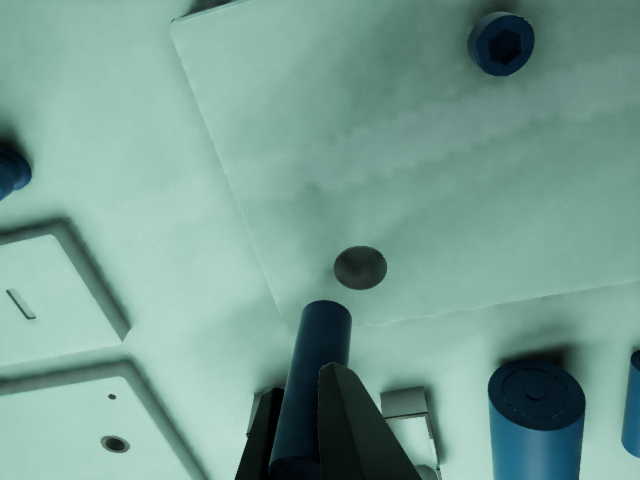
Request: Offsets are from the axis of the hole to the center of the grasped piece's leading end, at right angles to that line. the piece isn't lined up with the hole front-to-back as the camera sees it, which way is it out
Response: back, away from the camera

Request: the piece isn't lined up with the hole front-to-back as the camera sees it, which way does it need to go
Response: forward, toward the camera

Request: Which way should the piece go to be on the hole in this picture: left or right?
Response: right

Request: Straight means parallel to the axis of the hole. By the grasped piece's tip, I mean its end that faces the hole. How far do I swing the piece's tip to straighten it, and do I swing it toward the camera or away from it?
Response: 4.5°, away from the camera

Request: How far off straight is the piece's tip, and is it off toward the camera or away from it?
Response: 4.5°, toward the camera

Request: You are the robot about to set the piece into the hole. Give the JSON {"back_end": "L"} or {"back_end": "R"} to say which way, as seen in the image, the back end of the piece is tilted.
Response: {"back_end": "L"}

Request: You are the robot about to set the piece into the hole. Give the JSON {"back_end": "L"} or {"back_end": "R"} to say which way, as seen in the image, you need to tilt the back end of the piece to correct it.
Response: {"back_end": "R"}

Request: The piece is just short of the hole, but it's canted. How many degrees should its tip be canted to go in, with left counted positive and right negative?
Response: +4.7°
